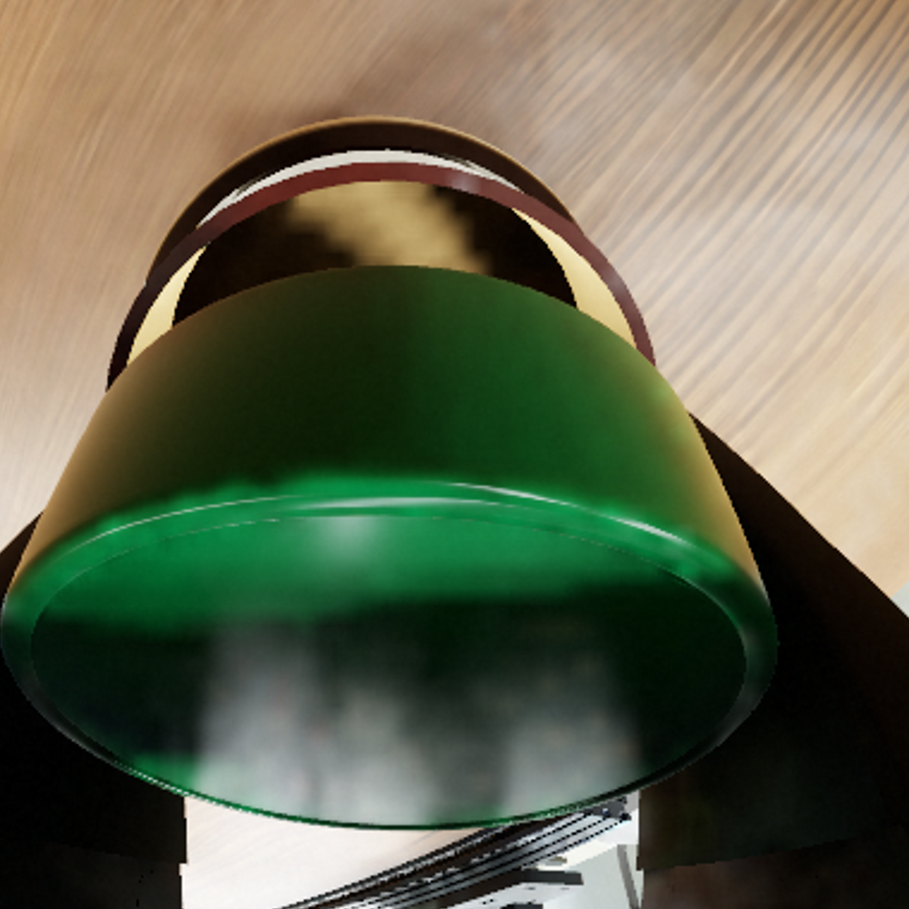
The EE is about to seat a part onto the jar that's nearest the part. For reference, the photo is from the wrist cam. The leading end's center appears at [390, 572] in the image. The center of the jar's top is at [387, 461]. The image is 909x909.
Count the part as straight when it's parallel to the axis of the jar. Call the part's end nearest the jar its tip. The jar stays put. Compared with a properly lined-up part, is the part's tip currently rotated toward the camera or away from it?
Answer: The tip is rotated 8.0° toward the camera.
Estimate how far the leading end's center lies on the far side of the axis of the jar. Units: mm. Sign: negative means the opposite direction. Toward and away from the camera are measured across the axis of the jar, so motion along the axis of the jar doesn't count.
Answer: 10.1
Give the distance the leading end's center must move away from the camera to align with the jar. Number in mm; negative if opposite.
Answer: -10.1
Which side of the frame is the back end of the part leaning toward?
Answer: Left
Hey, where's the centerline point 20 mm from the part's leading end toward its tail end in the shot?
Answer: [384, 754]
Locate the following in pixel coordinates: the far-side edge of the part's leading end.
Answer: [405, 703]
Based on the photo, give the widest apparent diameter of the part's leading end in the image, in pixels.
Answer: 628 px
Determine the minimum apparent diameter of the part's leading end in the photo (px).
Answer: 436 px
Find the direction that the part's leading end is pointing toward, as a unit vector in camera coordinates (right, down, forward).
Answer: [0.07, -0.75, 0.65]
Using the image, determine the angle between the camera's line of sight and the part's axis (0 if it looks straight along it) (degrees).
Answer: 53.0 deg
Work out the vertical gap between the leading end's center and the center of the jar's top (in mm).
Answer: 5.7 mm
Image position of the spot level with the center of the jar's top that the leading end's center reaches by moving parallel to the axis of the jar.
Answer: [387, 536]
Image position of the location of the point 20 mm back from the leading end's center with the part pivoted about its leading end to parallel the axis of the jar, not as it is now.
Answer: [403, 740]
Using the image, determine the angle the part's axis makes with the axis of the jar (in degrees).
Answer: 9.4 deg
